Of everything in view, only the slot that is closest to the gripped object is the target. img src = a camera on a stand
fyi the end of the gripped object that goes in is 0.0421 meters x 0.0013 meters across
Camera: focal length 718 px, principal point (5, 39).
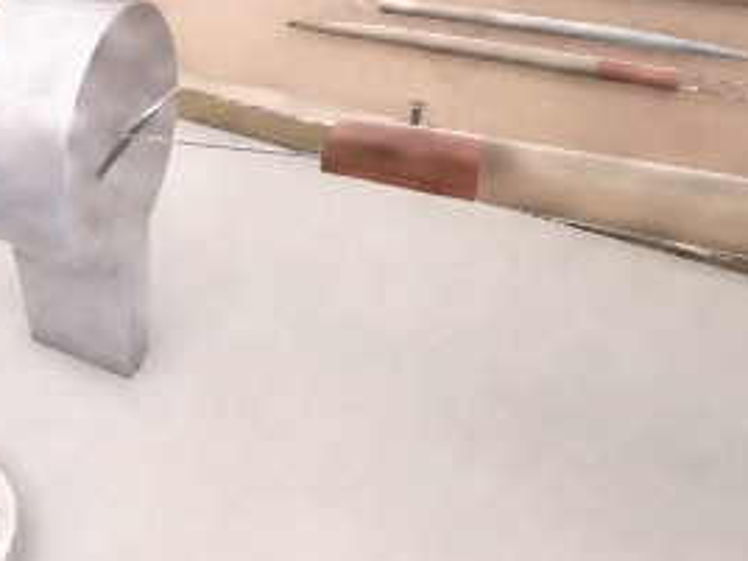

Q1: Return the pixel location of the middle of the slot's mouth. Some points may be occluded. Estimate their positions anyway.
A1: (130, 136)
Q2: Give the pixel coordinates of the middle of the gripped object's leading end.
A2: (149, 109)
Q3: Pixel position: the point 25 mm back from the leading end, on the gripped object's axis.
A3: (234, 125)
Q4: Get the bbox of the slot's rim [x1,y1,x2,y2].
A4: [96, 102, 159, 178]
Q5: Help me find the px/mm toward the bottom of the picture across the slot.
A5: 3.3
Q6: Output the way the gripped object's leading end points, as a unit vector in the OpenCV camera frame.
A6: [-0.83, -0.12, 0.55]
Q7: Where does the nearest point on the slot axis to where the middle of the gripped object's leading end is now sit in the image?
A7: (148, 140)
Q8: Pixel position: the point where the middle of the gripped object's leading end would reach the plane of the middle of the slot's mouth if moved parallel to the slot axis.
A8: (131, 105)
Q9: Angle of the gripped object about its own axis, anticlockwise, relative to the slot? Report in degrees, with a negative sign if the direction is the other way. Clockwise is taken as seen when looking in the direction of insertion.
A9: -8
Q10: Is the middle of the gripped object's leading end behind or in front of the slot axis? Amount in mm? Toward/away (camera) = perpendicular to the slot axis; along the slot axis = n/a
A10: Unclear from this view: somewhere between 6.0 mm in front and 4.0 mm behind. A closer look or another angle would help.
